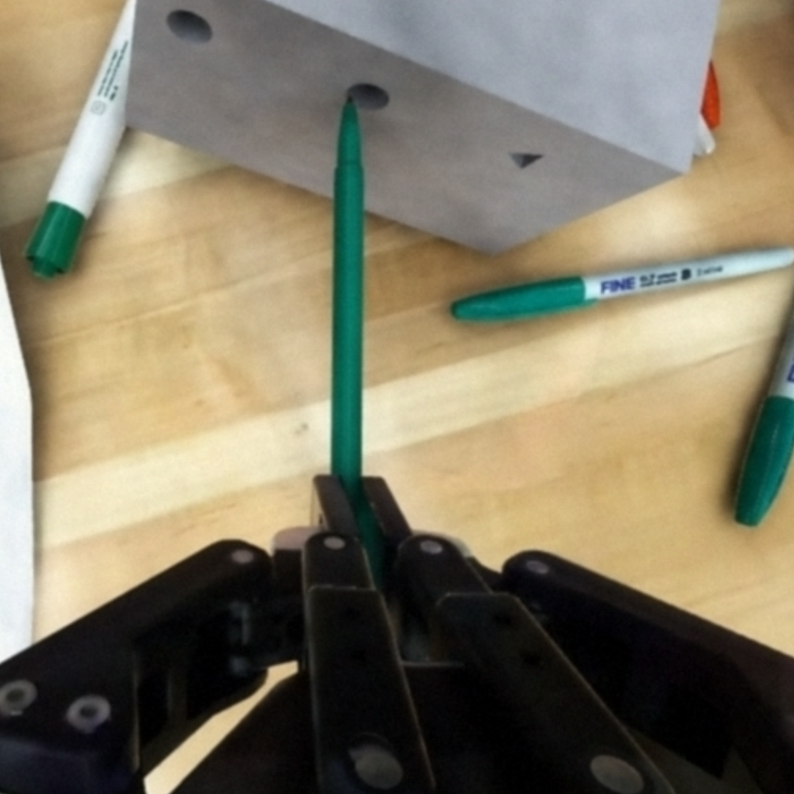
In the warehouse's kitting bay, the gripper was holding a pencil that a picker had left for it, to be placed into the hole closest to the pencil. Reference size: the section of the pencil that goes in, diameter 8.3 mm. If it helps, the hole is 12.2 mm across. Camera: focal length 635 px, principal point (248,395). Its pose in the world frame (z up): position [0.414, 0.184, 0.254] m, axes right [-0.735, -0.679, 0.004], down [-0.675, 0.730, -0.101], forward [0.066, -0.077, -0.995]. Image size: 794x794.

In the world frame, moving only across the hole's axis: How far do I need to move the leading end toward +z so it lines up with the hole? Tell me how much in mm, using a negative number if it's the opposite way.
1
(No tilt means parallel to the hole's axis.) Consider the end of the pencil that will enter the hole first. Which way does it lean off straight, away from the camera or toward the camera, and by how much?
Toward the camera, 2°
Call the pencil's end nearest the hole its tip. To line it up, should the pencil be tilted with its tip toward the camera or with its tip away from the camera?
Tilt it 2° with its tip away from the camera.
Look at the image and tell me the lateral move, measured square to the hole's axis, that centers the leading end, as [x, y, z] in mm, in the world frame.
[-4.3, -2.4, 0.8]
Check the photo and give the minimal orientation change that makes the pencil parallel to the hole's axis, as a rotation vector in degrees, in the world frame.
[1, 1, -12]
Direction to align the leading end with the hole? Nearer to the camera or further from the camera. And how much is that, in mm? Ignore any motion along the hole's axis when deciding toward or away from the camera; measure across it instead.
nearer, 1 mm
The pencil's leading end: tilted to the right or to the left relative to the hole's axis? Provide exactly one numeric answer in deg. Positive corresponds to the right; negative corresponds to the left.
-12
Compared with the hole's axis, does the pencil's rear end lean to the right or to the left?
right
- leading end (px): (349,95)
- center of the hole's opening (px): (367,97)
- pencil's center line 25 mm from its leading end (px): (348,182)
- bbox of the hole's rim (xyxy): [345, 83, 389, 110]
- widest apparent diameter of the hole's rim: 44 px
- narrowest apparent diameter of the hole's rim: 26 px
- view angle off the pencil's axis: 60 degrees
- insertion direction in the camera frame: [0.24, -0.97, 0.10]
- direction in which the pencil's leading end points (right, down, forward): [0.02, -1.00, 0.08]
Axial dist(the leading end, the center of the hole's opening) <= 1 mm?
yes
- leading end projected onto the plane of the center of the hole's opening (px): (349,95)
